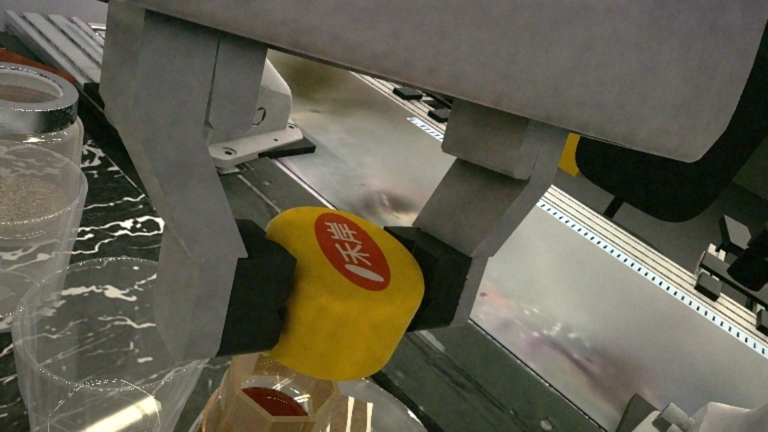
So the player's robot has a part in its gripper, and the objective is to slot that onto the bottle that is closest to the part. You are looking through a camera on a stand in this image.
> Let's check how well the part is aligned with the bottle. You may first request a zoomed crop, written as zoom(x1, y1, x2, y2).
zoom(170, 152, 450, 432)
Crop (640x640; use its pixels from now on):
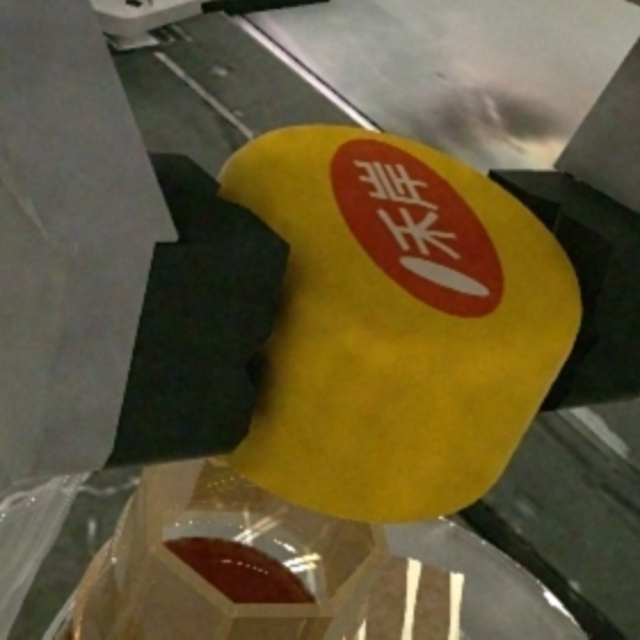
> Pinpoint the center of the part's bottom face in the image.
(340, 380)
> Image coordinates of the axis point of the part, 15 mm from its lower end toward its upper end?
(405, 240)
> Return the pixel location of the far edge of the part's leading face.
(379, 286)
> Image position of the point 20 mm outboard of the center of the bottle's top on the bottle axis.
(328, 366)
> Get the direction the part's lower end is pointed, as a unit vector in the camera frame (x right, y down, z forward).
[-0.39, 0.82, 0.41]
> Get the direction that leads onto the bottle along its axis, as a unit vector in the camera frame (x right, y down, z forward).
[-0.37, 0.80, 0.48]
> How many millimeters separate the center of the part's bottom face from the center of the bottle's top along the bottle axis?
25 mm
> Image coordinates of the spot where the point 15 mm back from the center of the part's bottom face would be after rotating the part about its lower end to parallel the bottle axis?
(399, 245)
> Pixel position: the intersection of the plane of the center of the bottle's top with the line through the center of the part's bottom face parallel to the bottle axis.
(261, 562)
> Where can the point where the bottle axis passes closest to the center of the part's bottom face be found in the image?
(343, 330)
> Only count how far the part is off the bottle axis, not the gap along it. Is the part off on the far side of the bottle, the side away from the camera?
No
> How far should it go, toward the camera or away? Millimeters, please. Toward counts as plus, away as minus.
-6 mm
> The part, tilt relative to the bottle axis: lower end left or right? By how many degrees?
Left, 1°
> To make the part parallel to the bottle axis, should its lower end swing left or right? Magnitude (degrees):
Right, 1°
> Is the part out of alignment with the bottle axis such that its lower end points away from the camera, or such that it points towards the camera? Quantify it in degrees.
Towards, 4°
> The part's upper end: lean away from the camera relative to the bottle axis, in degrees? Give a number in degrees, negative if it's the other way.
4
